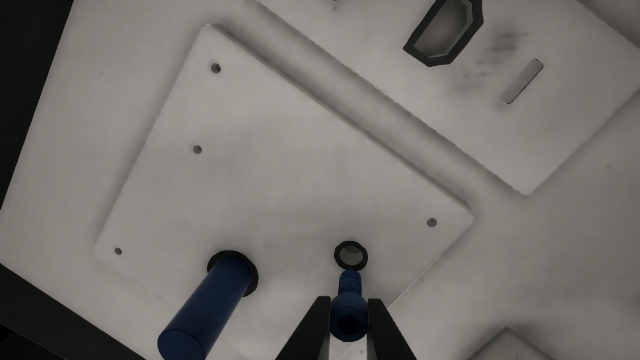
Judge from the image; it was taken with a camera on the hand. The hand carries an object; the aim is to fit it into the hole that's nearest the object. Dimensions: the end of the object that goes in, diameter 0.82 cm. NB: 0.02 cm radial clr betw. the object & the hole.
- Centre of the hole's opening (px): (350, 256)
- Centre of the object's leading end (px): (350, 278)
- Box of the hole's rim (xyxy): [339, 245, 362, 266]
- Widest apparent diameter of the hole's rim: 24 px
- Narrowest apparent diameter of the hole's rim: 20 px
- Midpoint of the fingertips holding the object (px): (345, 308)
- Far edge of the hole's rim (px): (348, 266)
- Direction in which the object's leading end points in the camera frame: [0.10, -0.25, 0.96]
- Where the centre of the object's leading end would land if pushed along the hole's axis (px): (351, 274)
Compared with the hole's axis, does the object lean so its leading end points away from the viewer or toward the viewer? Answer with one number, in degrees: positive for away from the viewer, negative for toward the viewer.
6
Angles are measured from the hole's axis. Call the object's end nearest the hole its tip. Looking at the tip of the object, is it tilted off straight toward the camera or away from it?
Away
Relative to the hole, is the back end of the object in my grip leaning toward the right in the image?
Yes
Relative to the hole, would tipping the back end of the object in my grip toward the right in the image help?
No
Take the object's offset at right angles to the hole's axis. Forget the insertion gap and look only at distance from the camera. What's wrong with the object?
Too far from the camera.
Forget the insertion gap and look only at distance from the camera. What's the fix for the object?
Move it toward the camera.
